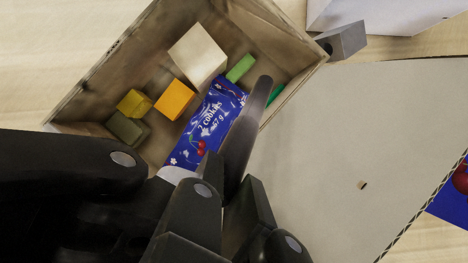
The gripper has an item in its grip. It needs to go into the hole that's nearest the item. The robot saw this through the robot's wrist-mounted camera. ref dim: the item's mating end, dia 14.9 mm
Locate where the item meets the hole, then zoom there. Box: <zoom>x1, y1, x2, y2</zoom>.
<zoom>150, 0, 360, 210</zoom>
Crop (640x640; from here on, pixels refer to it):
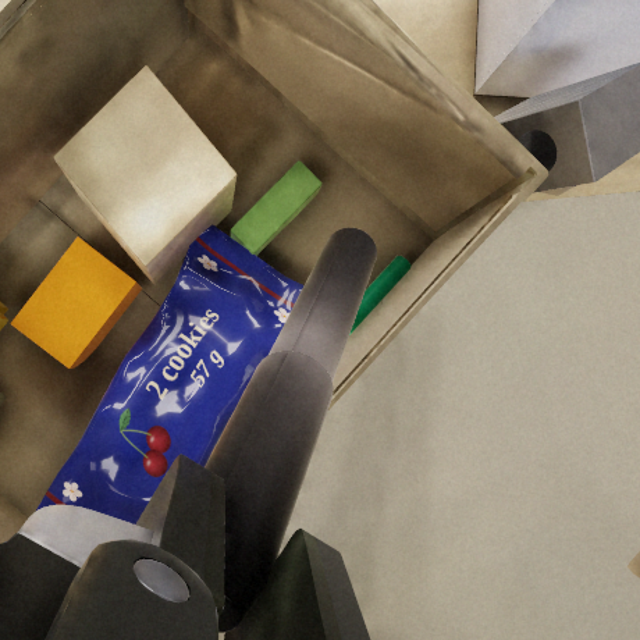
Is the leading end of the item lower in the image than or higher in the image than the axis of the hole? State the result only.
Higher
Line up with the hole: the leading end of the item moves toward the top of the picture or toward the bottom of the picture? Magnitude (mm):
3.1 mm down
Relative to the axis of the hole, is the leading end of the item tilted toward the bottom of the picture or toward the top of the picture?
Up
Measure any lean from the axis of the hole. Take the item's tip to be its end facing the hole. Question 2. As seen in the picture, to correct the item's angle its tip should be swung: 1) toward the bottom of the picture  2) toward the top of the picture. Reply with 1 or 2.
1
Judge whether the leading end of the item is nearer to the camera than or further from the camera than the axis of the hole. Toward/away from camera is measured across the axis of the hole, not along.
Nearer
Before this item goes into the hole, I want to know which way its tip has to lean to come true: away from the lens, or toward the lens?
Toward the lens
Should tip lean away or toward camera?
toward
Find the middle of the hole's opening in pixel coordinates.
[535, 153]
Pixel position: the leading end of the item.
[351, 251]
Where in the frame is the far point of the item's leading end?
[332, 267]
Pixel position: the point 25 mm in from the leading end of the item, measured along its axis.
[332, 294]
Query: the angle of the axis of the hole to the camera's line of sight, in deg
35
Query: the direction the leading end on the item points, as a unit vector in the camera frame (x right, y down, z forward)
[0.30, -0.61, 0.74]
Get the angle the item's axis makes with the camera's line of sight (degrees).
27
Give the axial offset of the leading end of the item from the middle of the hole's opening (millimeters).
100.2
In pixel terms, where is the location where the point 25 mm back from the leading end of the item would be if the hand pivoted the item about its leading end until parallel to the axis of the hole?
[286, 289]
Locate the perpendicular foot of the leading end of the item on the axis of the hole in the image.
[341, 270]
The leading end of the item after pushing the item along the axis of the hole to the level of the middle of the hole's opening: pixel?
[550, 134]
